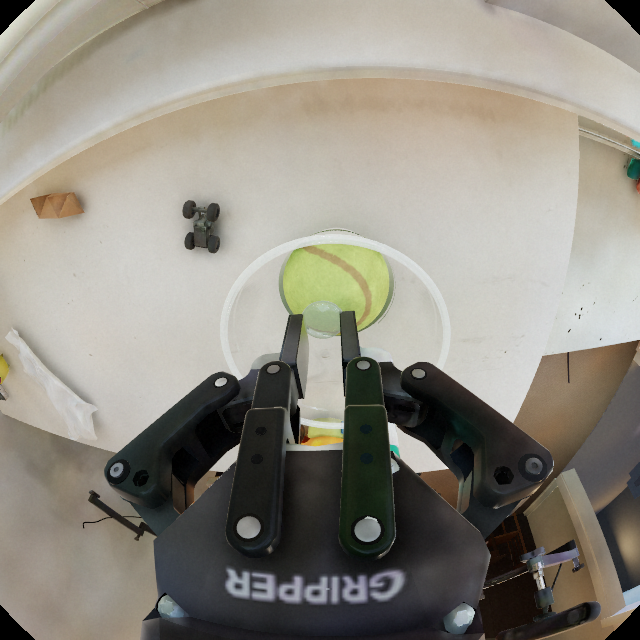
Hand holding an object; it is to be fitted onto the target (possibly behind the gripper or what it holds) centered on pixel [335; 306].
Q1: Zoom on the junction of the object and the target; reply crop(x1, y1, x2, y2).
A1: crop(270, 260, 370, 360)
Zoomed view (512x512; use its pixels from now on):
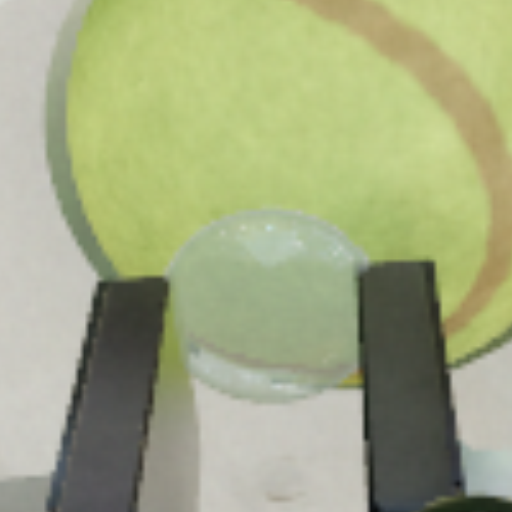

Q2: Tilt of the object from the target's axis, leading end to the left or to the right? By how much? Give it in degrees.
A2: Left, 2 degrees

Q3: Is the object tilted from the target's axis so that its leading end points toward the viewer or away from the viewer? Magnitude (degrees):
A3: Toward, 5 degrees

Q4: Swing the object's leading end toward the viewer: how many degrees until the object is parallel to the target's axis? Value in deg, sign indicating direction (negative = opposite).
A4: -5
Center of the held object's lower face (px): [271, 291]
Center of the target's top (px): [336, 240]
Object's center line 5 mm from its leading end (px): [270, 321]
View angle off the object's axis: 34 degrees
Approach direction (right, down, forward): [0.06, -0.50, 0.86]
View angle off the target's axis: 28 degrees
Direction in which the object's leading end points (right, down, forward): [0.02, -0.57, 0.82]
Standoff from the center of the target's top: 10.7 mm
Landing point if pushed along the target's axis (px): [276, 238]
